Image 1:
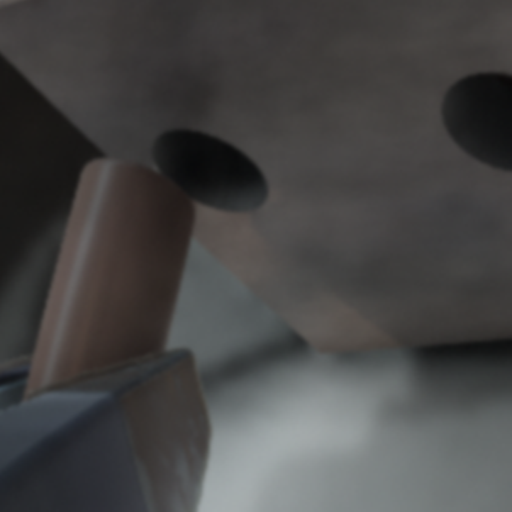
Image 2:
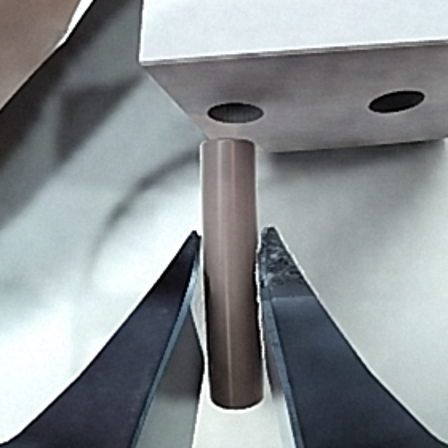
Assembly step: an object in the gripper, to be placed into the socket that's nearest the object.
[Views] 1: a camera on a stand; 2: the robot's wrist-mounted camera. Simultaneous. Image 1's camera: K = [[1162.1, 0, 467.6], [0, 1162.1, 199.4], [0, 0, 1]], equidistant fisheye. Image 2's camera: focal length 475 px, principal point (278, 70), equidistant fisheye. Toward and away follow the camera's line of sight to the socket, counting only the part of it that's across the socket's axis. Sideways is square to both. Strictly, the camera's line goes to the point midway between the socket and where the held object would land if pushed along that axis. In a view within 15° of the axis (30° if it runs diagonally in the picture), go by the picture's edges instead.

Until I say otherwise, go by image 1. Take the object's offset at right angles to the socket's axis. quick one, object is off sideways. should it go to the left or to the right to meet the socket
to the right
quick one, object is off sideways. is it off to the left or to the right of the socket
to the left
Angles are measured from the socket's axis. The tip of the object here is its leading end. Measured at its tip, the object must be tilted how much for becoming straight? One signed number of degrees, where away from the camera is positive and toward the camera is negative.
+4°
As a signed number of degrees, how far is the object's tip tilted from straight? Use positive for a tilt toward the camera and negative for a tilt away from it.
+4°
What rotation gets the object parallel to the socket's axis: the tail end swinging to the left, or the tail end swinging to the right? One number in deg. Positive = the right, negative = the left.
-2
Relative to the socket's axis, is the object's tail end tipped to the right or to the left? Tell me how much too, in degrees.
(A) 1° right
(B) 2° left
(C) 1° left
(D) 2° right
D
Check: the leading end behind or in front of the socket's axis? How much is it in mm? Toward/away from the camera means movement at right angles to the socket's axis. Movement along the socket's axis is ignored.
7.8 mm in front
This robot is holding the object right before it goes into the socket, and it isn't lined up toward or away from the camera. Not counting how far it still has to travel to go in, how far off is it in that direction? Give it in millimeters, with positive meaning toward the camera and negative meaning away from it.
+7.8 mm
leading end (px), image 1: (140, 191)
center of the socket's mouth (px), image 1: (210, 173)
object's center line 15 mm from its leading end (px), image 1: (111, 311)
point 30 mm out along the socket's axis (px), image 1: (153, 392)
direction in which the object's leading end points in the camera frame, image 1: [0.09, -0.88, 0.47]
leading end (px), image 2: (228, 143)
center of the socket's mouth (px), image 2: (235, 113)
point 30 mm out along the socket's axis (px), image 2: (238, 236)
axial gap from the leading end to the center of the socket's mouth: 9.7 mm
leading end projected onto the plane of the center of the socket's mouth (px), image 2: (227, 100)
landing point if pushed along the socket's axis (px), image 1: (161, 123)
